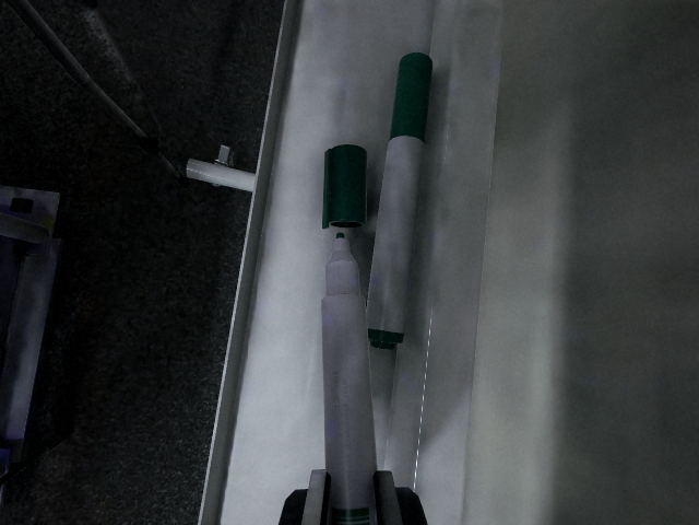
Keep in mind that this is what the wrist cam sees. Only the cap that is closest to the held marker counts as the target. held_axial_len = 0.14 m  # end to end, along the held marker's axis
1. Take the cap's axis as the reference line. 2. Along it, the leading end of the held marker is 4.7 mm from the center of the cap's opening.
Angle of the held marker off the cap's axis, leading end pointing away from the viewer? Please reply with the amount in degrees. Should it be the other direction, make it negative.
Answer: 19

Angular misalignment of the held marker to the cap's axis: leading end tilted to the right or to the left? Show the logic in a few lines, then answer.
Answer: Leading end at (340, 233)
50 mm back along its center line: (345, 352)
If it were straight, that would be at (336, 351)
The difference has a component of 9.3 px to the right
At about 2.54 px/mm, that's 9.3 / 2.54 = 3.7 mm
Its back end leans asin(3.7 / 50) = 4° that way, so its leading end points to the left
So: left

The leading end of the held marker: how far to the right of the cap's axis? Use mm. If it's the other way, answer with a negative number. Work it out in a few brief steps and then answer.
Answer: Leading end at (340, 233), cap at (346, 224)
Gap along the axis ≈ 4.7 mm
Pushed straight in, it lands at (340, 222)
Its miss has a component of 6.1 px to the left
Scale that way ≈ 2.28 px/mm
Offset = 6.1 / 2.28 = 2.7 mm
So: -2.7
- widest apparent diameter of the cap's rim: 31 px
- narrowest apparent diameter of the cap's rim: 6 px
